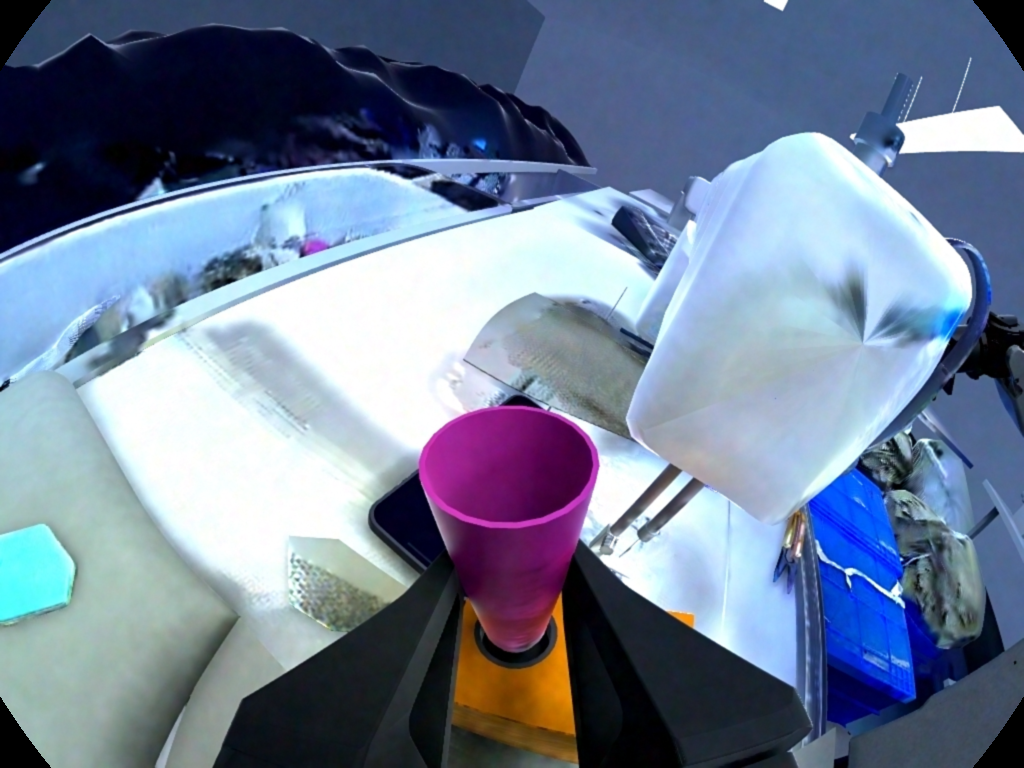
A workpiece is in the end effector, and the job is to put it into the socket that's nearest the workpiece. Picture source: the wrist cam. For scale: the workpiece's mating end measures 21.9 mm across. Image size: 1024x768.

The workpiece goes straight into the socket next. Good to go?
Yes. It's lined up and straight, so guide it straight in.
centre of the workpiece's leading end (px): (515, 631)
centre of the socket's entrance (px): (515, 631)
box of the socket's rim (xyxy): [479, 601, 551, 663]
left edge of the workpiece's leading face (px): (489, 630)
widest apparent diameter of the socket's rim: 72 px
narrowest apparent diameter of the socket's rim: 62 px
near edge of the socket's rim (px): (514, 663)
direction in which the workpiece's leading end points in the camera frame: [0.02, 0.85, 0.53]
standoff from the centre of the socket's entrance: 1.2 mm
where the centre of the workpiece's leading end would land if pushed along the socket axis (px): (515, 632)
